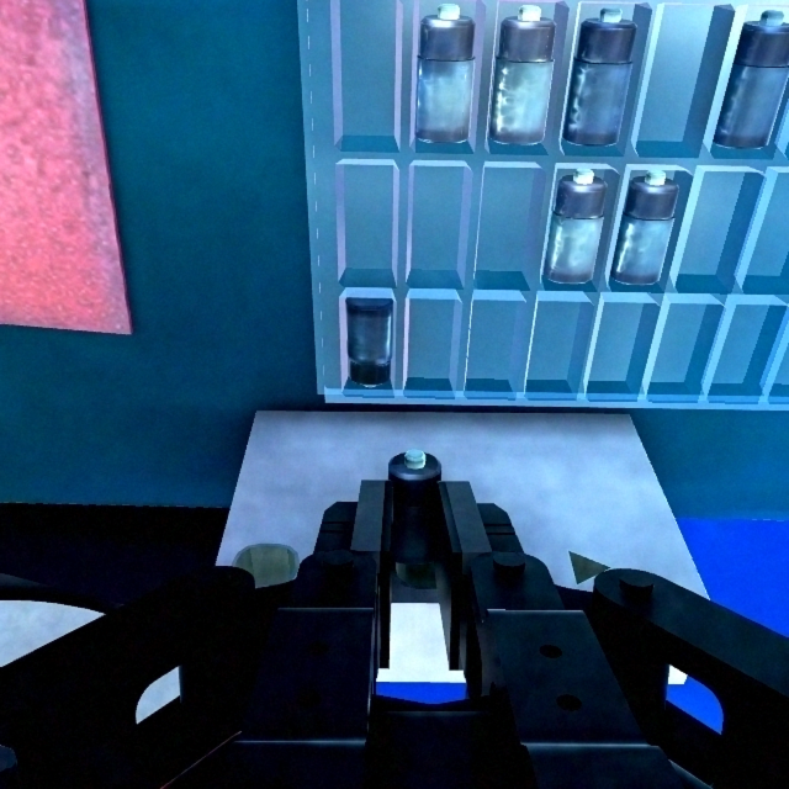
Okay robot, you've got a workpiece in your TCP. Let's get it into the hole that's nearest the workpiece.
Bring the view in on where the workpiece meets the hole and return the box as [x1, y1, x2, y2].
[310, 400, 530, 620]
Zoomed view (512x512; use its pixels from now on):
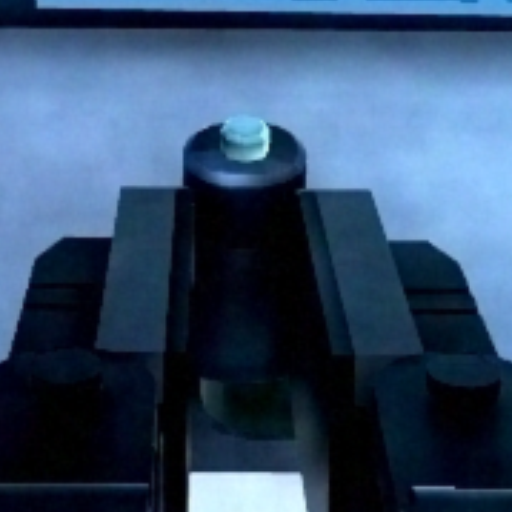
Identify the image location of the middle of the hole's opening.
(269, 386)
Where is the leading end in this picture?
(239, 351)
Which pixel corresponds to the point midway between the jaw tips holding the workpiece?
(245, 318)
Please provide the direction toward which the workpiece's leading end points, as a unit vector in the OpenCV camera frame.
[-0.01, 0.87, 0.49]
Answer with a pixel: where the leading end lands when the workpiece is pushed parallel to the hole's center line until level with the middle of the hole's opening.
(239, 373)
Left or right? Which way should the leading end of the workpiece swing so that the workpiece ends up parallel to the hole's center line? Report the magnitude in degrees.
0°
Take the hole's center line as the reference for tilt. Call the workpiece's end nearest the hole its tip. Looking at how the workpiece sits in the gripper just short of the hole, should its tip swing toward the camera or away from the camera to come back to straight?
Its tip should swing 6° away from the camera.
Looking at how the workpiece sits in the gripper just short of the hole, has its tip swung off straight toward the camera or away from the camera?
Its tip has swung 6° toward the camera.
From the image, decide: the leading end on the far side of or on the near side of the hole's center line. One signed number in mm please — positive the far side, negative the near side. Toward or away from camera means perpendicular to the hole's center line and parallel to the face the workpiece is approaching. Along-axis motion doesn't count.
2
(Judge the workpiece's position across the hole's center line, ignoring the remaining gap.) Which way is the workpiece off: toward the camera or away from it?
Away from the camera, 2 mm.
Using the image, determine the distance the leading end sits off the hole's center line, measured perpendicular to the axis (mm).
3 mm
